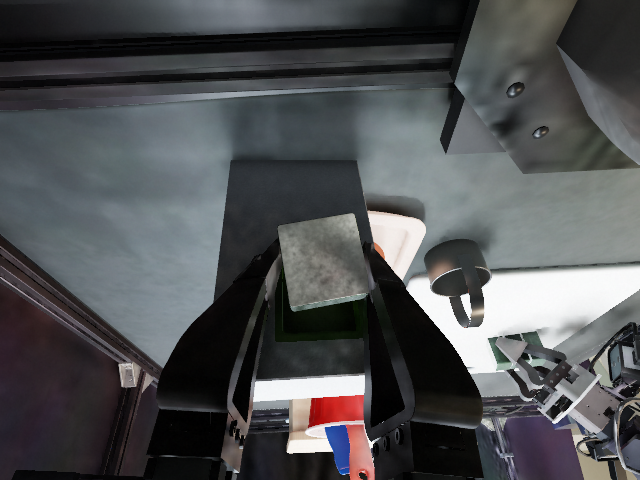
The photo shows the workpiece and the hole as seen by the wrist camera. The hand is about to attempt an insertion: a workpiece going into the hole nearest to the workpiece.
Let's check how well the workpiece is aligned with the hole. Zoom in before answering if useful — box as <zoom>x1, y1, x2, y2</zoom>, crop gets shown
<zoom>260, 200, 420, 360</zoom>
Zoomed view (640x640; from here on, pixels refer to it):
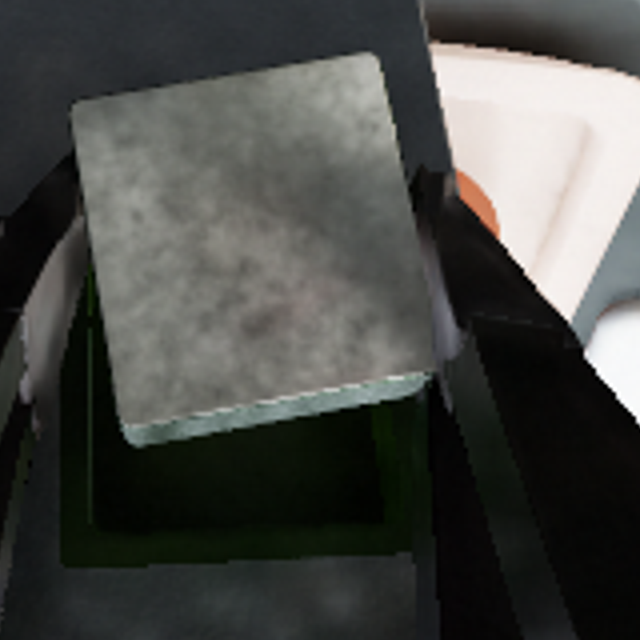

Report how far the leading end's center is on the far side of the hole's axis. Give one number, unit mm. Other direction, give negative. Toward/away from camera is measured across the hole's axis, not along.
10.6

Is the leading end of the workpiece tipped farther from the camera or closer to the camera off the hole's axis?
farther

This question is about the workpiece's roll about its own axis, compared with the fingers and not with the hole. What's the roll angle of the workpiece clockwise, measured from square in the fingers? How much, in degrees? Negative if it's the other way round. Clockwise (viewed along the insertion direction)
-14

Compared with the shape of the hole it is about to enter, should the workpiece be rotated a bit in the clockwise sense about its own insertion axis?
Yes

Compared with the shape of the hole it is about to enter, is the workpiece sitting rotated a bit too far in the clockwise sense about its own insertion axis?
No
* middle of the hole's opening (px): (238, 382)
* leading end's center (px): (246, 271)
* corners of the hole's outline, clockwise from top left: (87, 256), (365, 249), (407, 522), (90, 536)
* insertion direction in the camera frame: [-0.06, 0.60, 0.79]
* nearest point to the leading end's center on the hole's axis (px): (243, 346)
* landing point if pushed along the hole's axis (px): (241, 308)
